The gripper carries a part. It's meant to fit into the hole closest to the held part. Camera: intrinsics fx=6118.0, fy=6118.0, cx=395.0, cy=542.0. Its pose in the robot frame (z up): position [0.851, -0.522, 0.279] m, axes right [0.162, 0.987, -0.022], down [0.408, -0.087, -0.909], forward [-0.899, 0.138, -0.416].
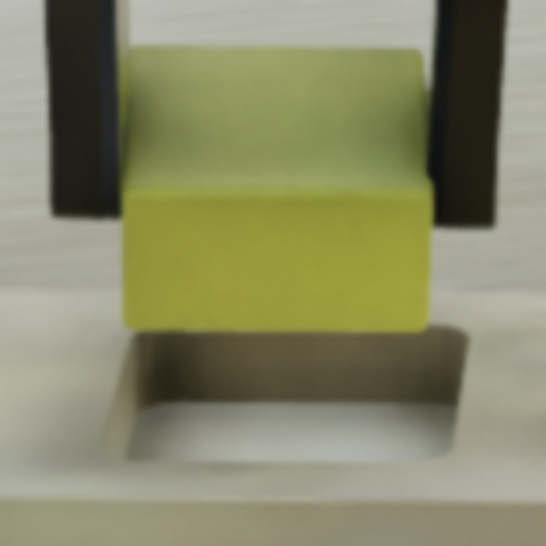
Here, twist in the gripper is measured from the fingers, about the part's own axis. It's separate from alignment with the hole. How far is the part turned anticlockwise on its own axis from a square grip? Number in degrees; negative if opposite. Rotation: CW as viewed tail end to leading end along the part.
+2.3

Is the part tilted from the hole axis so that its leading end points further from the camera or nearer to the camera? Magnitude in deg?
further, 8.9°

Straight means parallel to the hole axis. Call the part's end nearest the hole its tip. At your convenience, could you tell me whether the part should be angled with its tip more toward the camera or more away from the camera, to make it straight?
Toward

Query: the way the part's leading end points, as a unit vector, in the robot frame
[-0.16, -0.02, -0.99]

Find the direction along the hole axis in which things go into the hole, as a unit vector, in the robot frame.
[0.00, 0.00, -1.00]

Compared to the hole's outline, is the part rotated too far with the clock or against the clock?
against

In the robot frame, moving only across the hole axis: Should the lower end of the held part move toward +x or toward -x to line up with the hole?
+x

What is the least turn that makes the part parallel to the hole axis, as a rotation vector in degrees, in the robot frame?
[1, -9, 0]

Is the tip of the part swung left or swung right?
It's swung left.

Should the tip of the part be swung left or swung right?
It should be swung right.

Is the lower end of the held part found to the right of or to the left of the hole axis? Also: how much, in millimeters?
left, 1.0 mm
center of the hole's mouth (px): x=288, y=390
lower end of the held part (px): x=273, y=257
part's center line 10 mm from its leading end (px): x=275, y=172
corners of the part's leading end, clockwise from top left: x=124, y=181, x=419, y=184, x=429, y=337, x=121, y=334
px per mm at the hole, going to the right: 9.8
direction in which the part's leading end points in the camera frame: [-0.03, 0.83, 0.55]
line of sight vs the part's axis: 59.3°
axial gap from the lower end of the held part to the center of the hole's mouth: 13.7 mm
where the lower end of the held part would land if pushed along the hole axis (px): x=277, y=381
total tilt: 9.2°
